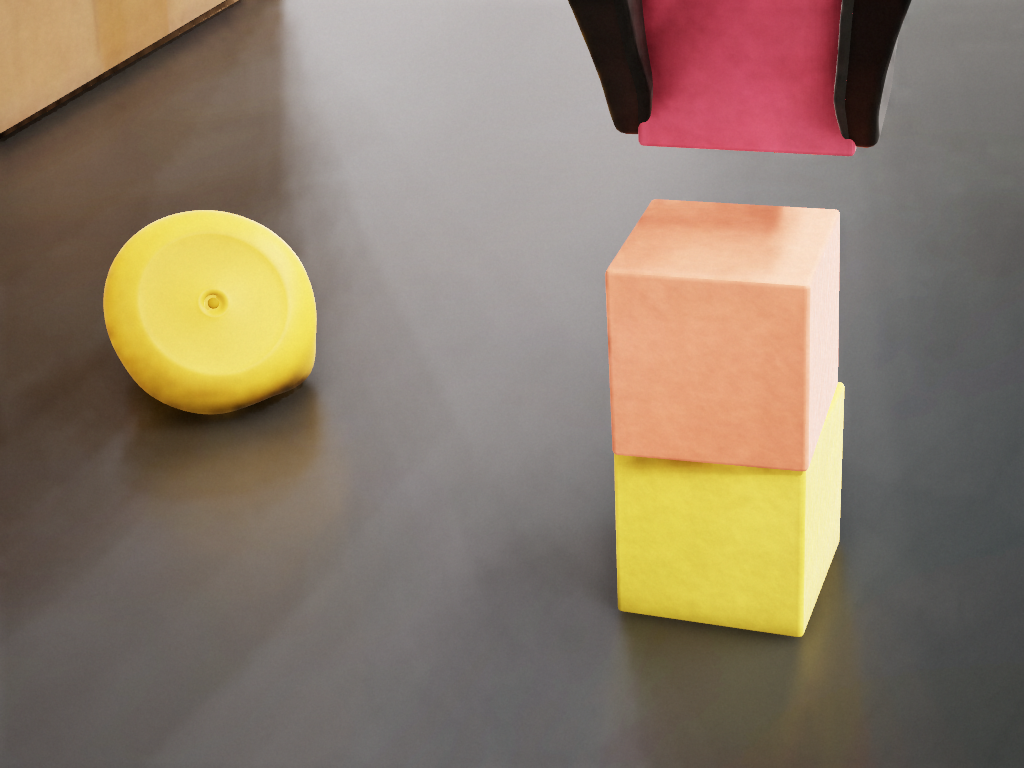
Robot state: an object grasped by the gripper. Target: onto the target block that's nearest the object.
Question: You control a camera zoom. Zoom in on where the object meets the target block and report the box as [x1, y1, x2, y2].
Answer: [480, 0, 940, 460]
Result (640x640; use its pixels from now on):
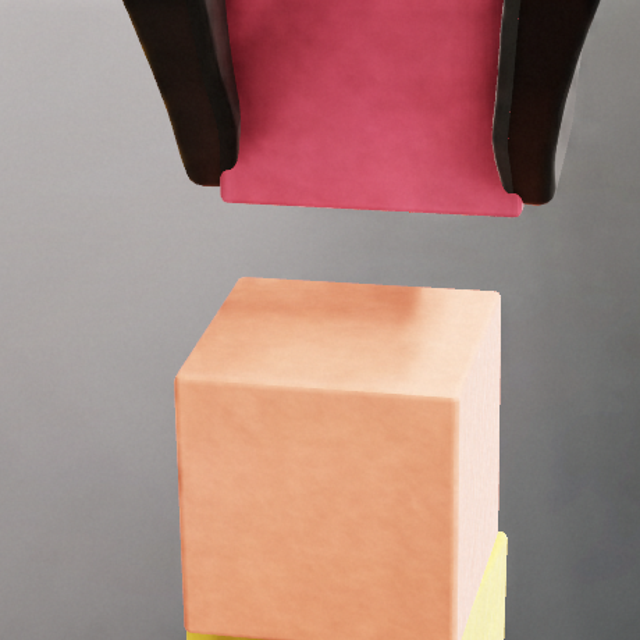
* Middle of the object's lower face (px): (385, 162)
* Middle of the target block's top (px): (342, 331)
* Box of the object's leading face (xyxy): [217, 111, 544, 220]
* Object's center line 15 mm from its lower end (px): (388, 46)
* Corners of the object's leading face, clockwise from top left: (264, 111), (544, 123), (521, 220), (217, 205)
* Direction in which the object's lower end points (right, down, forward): [0.04, 0.88, 0.46]
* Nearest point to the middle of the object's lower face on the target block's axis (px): (341, 192)
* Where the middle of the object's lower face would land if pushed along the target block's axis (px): (385, 299)
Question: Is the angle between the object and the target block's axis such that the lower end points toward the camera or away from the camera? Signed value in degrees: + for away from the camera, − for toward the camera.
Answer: +1
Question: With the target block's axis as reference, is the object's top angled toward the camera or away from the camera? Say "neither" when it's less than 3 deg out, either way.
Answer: neither
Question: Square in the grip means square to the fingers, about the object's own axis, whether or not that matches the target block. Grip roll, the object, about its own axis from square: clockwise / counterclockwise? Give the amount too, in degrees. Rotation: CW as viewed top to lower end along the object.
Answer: Counterclockwise, 2 deg
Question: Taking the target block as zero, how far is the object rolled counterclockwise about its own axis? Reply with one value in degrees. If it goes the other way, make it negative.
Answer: +3
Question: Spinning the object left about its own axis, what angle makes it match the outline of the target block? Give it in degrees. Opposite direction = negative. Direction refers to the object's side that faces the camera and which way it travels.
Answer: +3
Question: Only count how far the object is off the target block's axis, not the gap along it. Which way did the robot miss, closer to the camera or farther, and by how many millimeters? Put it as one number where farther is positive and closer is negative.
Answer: +11.0 mm
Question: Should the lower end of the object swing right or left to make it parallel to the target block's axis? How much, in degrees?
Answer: Right, 1 deg
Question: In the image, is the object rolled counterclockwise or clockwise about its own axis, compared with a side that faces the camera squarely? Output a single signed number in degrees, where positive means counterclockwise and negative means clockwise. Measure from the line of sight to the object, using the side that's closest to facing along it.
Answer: -7
